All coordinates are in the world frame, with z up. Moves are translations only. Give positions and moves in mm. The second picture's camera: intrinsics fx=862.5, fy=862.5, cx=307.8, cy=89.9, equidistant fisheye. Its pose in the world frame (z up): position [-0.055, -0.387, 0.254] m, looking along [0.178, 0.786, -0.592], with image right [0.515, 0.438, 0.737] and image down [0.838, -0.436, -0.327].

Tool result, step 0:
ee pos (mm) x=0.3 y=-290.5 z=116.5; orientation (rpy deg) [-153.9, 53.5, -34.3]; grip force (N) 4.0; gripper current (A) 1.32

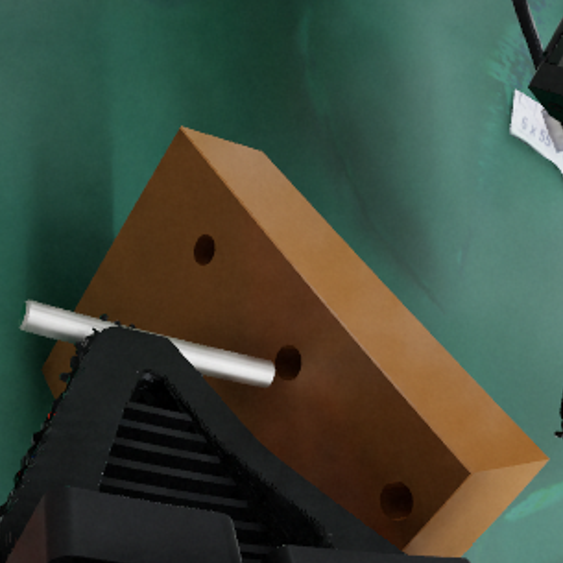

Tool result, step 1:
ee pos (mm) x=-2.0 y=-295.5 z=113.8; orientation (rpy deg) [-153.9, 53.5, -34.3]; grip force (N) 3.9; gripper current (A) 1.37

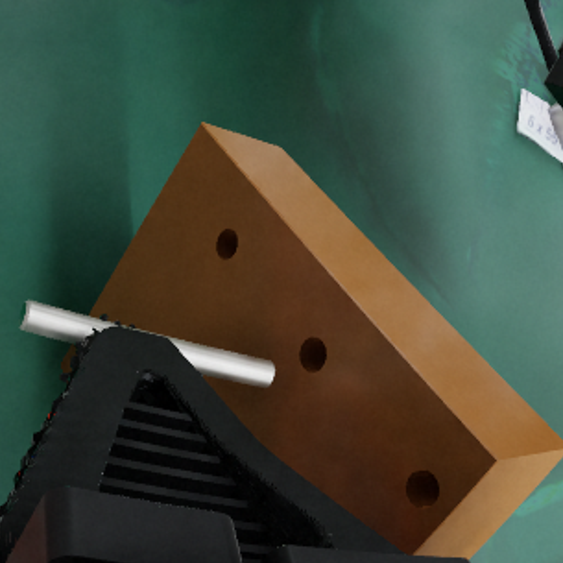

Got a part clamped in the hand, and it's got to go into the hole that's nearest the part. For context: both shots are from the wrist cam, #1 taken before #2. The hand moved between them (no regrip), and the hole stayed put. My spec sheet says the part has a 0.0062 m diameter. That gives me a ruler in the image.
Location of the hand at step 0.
x=0.3 y=-290.5 z=116.5
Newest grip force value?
3.9 N
